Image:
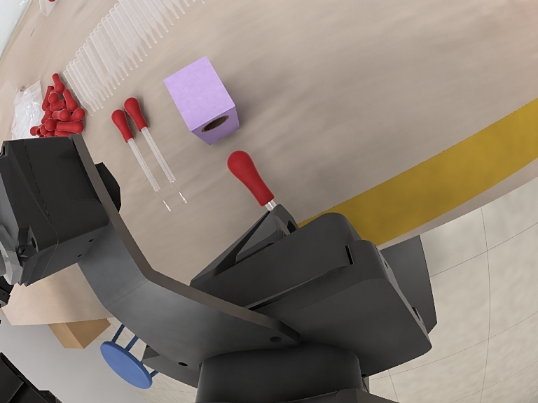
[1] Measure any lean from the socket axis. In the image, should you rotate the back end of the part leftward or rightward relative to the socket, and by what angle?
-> Leftward, 7°
